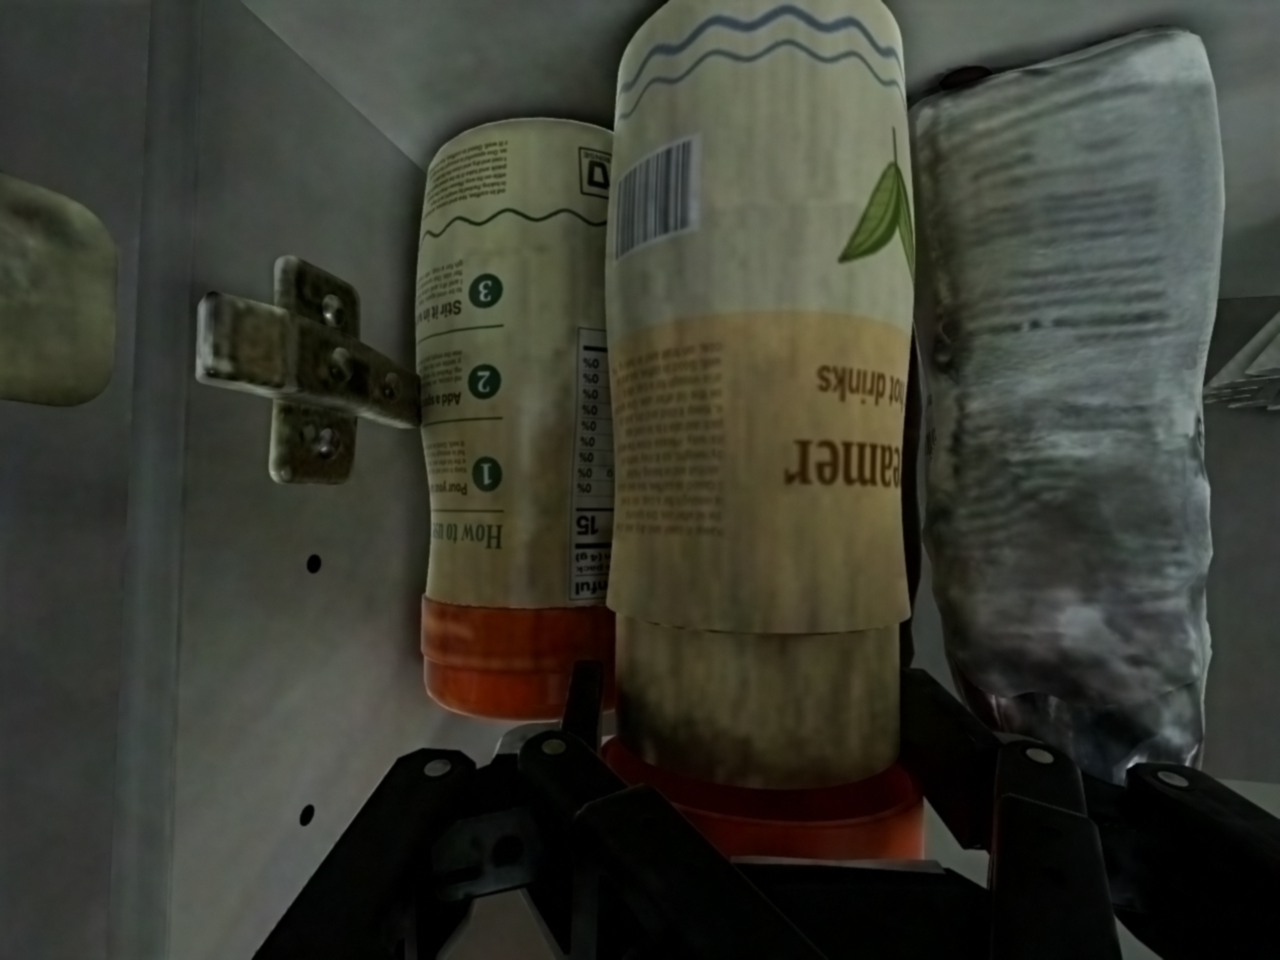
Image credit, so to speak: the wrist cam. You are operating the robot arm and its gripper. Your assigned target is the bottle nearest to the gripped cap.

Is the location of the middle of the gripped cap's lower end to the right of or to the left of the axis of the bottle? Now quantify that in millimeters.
Left, 0.1 mm
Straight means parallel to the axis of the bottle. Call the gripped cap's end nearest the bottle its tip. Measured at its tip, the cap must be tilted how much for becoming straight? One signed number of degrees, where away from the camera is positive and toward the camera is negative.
-5°
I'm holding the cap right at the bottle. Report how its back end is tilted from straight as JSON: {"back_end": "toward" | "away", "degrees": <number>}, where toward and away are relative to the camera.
{"back_end": "toward", "degrees": 5}
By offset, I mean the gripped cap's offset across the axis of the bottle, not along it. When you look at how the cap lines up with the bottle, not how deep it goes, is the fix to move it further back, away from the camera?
Yes
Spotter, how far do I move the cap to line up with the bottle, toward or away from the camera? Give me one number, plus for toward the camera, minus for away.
-6.4 mm
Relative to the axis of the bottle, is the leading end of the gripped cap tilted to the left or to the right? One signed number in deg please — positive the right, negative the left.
1
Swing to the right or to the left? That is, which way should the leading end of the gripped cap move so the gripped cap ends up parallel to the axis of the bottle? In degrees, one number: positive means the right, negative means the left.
-1
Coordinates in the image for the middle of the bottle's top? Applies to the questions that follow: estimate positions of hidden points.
[753, 727]
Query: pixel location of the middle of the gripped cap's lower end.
[753, 758]
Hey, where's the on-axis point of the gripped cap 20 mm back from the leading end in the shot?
[751, 847]
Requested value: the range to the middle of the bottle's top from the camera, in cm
17.0 cm
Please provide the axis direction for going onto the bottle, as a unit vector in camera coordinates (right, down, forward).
[0.01, -1.00, 0.04]
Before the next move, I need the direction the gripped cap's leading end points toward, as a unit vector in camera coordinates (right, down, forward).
[0.04, -0.99, 0.12]
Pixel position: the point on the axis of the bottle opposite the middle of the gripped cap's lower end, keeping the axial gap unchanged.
[753, 748]
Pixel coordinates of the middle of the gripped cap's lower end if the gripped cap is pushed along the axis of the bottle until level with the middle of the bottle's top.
[753, 736]
